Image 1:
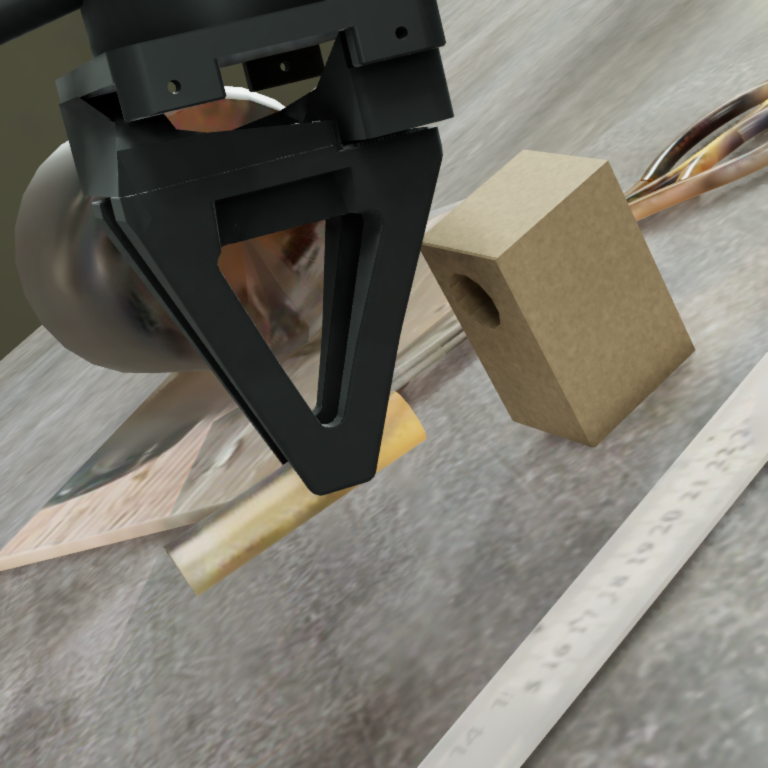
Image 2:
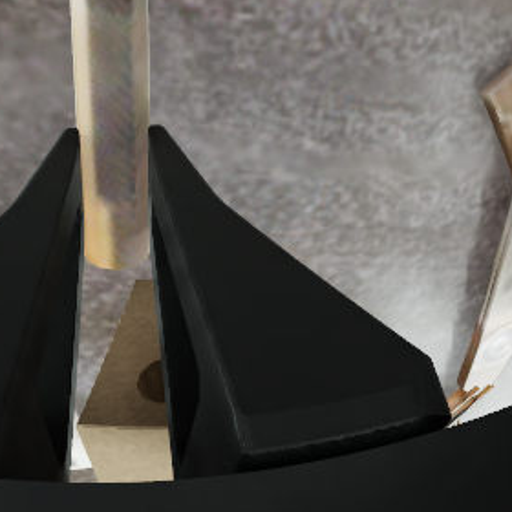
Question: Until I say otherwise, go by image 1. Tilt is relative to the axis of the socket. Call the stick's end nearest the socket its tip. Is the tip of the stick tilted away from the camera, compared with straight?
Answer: No
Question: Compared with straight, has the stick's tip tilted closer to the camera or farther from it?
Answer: Closer to the camera.
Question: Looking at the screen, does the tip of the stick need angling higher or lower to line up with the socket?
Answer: Higher
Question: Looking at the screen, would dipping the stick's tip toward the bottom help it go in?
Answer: No
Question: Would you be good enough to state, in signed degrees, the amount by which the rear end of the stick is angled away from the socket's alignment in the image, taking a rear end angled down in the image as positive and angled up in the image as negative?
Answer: -7°
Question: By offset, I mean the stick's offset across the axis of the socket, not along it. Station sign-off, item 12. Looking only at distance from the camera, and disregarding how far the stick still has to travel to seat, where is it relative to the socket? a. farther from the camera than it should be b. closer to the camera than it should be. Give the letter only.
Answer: b
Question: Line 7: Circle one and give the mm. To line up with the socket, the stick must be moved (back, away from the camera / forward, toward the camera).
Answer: Back, away from the camera, 3.0 mm
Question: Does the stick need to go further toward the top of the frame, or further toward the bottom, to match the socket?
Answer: Further toward the top
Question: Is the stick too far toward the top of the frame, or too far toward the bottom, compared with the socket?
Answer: Too far toward the bottom
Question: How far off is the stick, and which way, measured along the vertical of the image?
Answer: 9.4 mm toward the bottom
